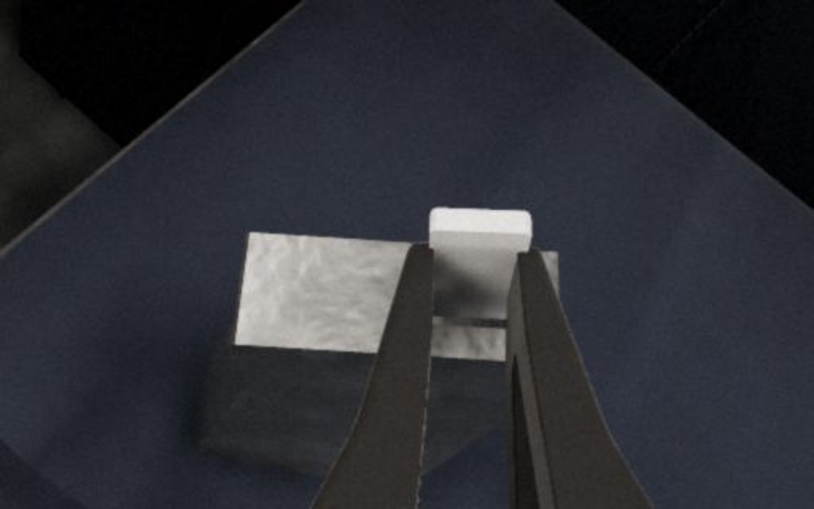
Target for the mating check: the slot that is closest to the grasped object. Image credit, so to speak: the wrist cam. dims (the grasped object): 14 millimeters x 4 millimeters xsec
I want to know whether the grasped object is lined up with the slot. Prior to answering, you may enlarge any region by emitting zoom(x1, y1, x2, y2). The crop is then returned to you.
zoom(360, 170, 570, 380)
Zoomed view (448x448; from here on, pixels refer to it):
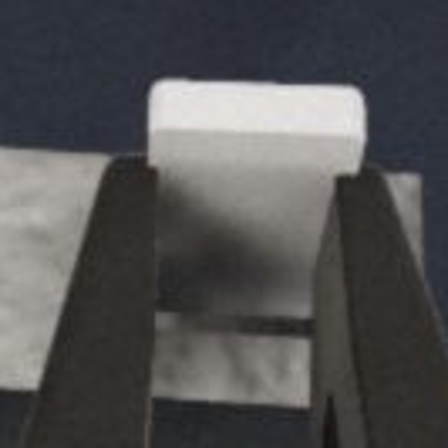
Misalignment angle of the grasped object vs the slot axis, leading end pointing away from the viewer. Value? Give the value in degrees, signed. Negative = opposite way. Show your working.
Leading end at [232, 291]
20 mm back along its center line: [249, 165]
If it were straight, that would be at [267, 190]
The difference has a component of 18.4 px away from the viewer
At about 13.32 px/mm, that's 18.4 / 13.32 = 1.4 mm
Its tail end leans asin(1.4 / 20) = 4° that way, so its leading end points toward the viewer
Answer: -4
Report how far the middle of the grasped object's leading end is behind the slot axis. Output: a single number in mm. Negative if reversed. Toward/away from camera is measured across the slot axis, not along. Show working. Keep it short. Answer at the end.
Leading end at [232, 291], slot at [223, 280]
Gap along the axis ≈ 2.1 mm
Pushed straight in, it lands at [229, 300]
Its miss has a component of 17.2 px toward the viewer
Scale that way ≈ 11.79 px/mm
Offset = 17.2 / 11.79 = 1.5 mm
Answer: -1.5
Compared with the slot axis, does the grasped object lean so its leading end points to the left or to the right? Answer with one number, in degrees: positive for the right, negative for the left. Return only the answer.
+5
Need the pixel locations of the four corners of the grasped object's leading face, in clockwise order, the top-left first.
[144, 264], [321, 271], [322, 318], [142, 311]
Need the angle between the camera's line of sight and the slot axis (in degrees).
22
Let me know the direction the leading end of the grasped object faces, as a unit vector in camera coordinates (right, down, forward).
[0.00, 0.48, 0.88]
